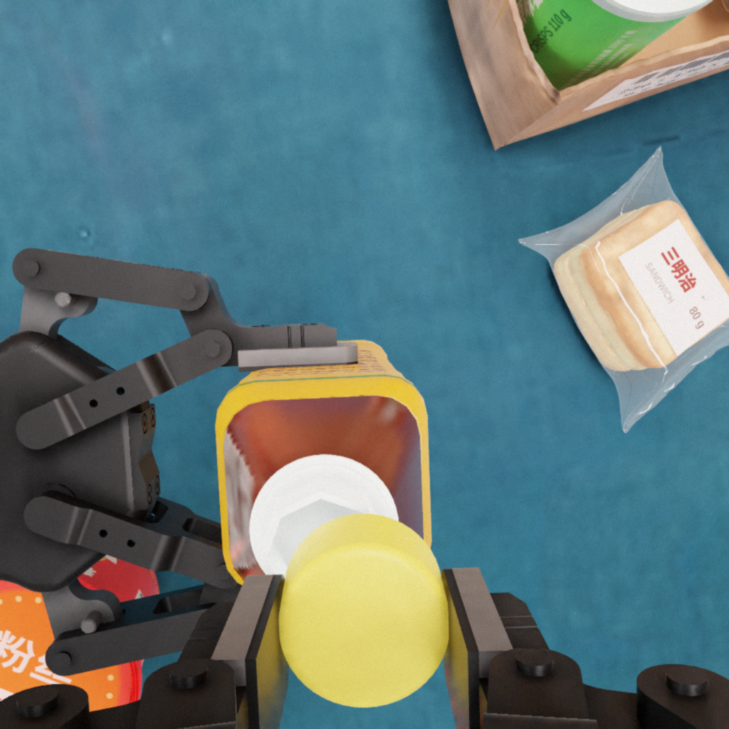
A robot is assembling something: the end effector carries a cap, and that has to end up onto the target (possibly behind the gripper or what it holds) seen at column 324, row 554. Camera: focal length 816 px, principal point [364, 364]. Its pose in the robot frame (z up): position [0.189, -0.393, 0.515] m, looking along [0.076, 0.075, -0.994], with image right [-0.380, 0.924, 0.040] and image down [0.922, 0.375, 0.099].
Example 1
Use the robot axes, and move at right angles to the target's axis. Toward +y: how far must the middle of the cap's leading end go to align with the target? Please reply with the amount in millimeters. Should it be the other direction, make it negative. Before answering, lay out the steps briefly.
Move to the right ≈ -7.4 mm, along [-0.42, 0.91, 0.00]
Move away from the viewer ≈ -6.4 mm, along [0.91, 0.42, 0.00]
y: -7.4 × 0.91 + -6.4 × 0.42 = -9.4 mm
Answer: -9.4
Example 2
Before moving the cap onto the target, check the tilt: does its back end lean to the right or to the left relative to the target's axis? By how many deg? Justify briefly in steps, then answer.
Leading end at [363, 589]
10 mm back along its center line: [363, 611]
If it were straight, that would be at [365, 610]
The difference has a component of 1.3 px to the left
At about 5.44 px/mm, that's 1.3 / 5.44 = 0.2 mm
Its back end leans asin(0.2 / 10) = 1° that way, so its leading end points to the right
Answer: 1° left
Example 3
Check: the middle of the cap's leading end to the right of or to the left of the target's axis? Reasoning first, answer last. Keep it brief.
Leading end at [363, 589], target at [324, 554]
Gap along the axis ≈ 3.4 mm
Pushed straight on, it lands at [362, 583]
Its miss has a component of 37.1 px to the right
Scale that way ≈ 5.02 px/mm
Offset = 37.1 / 5.02 = 7.4 mm
Answer: Right
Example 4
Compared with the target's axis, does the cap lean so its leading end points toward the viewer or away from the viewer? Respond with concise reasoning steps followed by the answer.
If it were straight, the cap would be seen about 21° from end-on
It's seen about 23° from end-on
Its back end leans 23 - 21 = 2° away from the viewer, so its leading end points toward the viewer
Answer: Toward
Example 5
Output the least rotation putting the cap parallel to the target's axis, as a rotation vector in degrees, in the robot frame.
[-1, -2, 0]
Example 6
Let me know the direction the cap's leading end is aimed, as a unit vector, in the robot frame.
[-0.03, 0.01, -1.00]
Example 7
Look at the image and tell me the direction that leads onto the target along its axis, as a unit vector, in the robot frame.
[0.00, 0.00, -1.00]
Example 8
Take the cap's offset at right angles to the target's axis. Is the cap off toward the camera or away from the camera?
away from the camera
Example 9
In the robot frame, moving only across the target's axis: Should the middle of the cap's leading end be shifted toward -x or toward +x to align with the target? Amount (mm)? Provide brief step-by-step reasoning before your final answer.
Move to the right ≈ -7.4 mm, along [-0.42, 0.91, 0.00]
Move away from the viewer ≈ -6.4 mm, along [0.91, 0.42, 0.00]
x: -7.4 × -0.42 + -6.4 × 0.91 = -2.7 mm
Answer: 2.7 mm -x
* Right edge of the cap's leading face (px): [442, 586]
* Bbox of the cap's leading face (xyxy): [284, 513, 441, 664]
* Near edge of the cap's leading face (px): [360, 513]
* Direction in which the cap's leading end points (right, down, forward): [-0.02, -0.13, 0.99]
